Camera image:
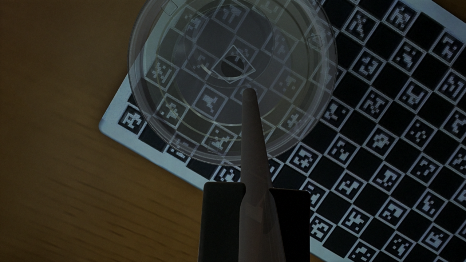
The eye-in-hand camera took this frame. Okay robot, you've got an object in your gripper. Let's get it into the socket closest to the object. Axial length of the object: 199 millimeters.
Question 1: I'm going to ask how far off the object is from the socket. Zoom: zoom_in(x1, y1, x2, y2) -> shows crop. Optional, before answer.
zoom_in(190, 20, 300, 130)
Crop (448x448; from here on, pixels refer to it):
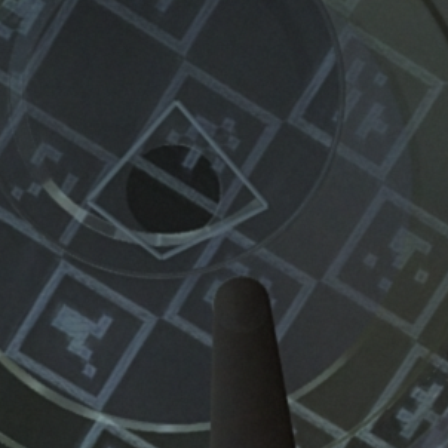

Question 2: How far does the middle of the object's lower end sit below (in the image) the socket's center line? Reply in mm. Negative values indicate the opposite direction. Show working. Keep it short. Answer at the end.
Leading end at (241, 304), socket at (182, 183)
Gap along the axis ≈ 35.2 mm
Pushed straight in, it lands at (235, 245)
Its miss has a component of 62.3 px down in the image
Scale that way ≈ 8.44 px/mm
Offset = 62.3 / 8.44 = 7.4 mm
So: 7.4

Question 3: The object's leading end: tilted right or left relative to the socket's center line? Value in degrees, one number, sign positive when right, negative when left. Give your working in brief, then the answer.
Leading end at (241, 304)
50 mm back along its center line: (247, 381)
If it were straight, that would be at (254, 424)
The difference has a component of 7.5 px left
At about 12.31 px/mm, that's 7.5 / 12.31 = 0.6 mm
Its back end leans asin(0.6 / 50) = 1° that way, so its leading end points right
So: 1

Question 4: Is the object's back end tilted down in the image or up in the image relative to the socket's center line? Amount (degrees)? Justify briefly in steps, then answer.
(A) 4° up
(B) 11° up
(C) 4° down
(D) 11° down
Leading end at (241, 304)
50 mm back along its center line: (247, 381)
If it were straight, that would be at (254, 424)
The difference has a component of 42.9 px up in the image
At about 11.96 px/mm, that's 42.9 / 11.96 = 3.6 mm
Its back end leans asin(3.6 / 50) = 4° that way, so its leading end points down in the image
So: A

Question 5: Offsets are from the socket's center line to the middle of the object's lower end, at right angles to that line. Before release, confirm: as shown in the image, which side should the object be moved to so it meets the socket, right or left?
Left

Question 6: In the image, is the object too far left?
No
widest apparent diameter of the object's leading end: 59 px
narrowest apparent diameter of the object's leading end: 58 px
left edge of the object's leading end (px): (212, 304)
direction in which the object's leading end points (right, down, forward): [0.02, -0.19, 0.98]
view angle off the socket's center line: 8°
